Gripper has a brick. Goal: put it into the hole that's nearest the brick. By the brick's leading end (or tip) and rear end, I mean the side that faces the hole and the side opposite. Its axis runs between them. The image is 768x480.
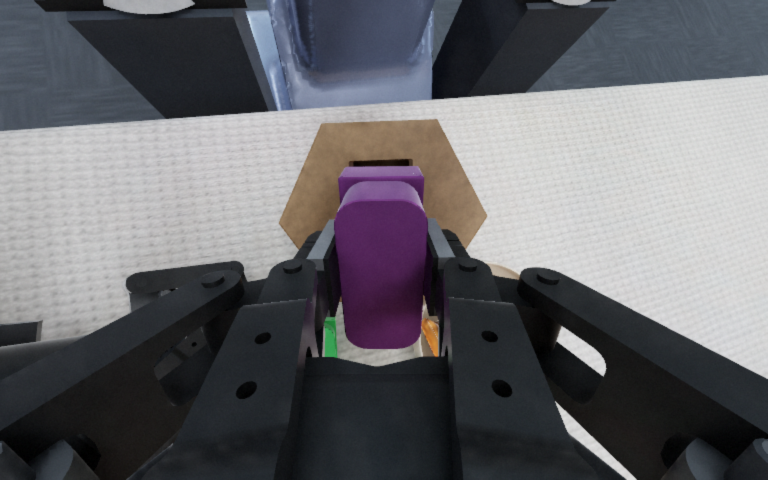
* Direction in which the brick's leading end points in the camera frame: [0.00, -0.45, 0.89]
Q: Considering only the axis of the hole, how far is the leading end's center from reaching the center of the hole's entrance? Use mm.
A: Hard to tell from nearly end-on: roughly 23 to 39 mm. A side view would settle it.
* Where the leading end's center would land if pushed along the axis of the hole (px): (382,219)
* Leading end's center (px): (382,235)
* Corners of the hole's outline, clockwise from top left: (348,161), (412,158), (413,271), (356,273)
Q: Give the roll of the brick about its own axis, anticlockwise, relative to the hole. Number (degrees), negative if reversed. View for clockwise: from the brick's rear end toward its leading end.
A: -1.2
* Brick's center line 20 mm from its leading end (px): (382,256)
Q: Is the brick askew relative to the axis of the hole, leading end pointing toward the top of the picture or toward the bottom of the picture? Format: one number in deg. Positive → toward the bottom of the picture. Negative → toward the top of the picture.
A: -10.0
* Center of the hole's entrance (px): (382,219)
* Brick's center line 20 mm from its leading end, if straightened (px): (382,248)
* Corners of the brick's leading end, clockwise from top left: (344,166), (419,165), (413,289), (353,289)
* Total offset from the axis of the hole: 0.1 mm
